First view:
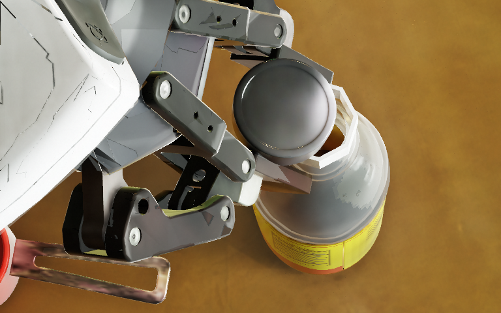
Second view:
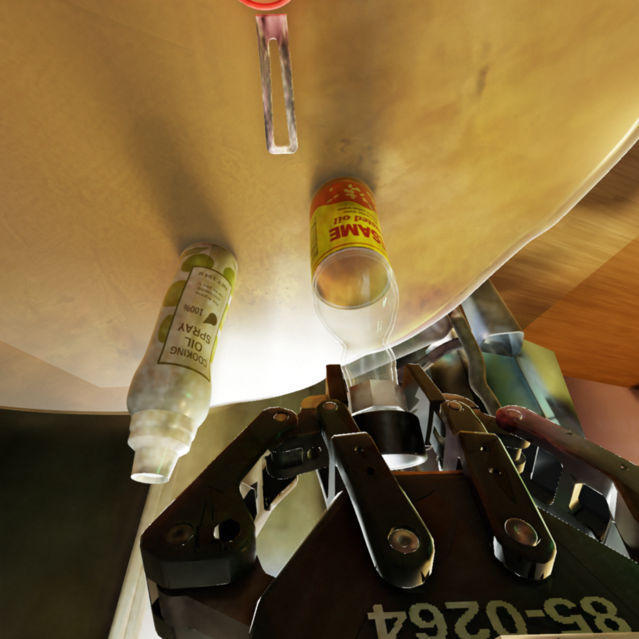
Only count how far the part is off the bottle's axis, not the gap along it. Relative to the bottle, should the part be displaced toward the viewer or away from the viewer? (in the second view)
Away from the viewer
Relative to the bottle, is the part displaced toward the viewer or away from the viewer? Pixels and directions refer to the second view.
Toward the viewer
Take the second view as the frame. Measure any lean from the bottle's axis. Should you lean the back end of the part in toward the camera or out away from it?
toward
